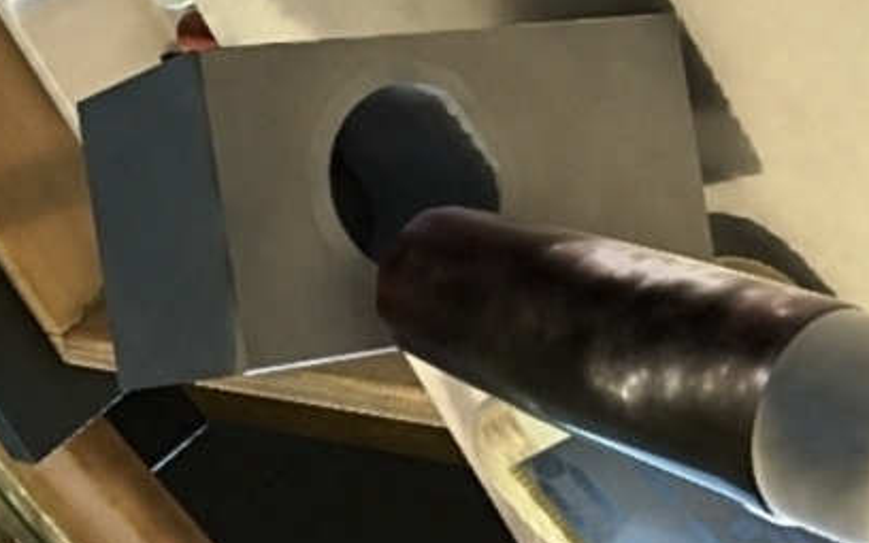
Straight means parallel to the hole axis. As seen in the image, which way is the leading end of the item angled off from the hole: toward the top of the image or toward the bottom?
top
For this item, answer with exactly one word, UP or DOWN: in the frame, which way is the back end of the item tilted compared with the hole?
DOWN
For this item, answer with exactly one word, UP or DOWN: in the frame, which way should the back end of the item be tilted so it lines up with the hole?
UP
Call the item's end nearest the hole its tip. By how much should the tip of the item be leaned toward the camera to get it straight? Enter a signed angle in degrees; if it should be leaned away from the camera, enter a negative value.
-6.7°
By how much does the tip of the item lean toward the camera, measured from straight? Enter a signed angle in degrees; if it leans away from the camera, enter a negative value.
6.7°
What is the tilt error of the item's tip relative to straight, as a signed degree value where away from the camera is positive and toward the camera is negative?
-6.7°
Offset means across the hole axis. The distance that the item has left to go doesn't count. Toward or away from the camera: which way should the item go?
Away from the camera
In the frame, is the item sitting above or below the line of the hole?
Below
